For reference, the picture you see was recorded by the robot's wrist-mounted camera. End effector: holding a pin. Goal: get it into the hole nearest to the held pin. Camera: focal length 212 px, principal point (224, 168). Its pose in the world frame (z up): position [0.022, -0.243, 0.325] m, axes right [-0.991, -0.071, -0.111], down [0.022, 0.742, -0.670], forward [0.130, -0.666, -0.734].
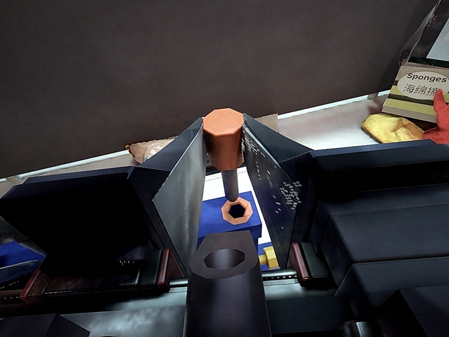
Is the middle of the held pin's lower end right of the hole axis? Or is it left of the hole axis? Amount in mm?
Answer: 2 mm left
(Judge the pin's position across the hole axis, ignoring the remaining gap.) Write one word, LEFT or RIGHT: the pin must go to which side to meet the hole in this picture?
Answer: RIGHT
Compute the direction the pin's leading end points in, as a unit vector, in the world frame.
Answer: [0.02, -0.05, -1.00]
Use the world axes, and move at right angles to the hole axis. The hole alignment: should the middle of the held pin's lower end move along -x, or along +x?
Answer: -x
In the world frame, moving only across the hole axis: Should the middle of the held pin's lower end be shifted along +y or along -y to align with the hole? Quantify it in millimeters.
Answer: 4 mm +y
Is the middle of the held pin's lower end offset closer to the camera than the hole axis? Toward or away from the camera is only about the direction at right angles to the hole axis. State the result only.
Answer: No
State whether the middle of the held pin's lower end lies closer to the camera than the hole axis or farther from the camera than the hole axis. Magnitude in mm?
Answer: 4 mm farther
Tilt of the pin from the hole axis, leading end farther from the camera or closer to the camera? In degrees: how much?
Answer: 3 deg farther
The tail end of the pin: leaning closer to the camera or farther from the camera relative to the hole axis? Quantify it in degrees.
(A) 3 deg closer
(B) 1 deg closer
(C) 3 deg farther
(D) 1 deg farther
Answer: A
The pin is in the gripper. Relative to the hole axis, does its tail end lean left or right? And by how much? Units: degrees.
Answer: 1 deg right
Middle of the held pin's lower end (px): (232, 198)
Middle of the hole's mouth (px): (236, 210)
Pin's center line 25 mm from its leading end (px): (229, 177)
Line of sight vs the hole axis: 31 deg
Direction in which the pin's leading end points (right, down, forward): [0.09, 0.63, 0.77]
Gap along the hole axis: 9 mm
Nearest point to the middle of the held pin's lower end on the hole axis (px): (235, 203)
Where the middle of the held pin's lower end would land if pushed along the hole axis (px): (233, 205)
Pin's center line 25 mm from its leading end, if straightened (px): (229, 176)
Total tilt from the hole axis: 3 deg
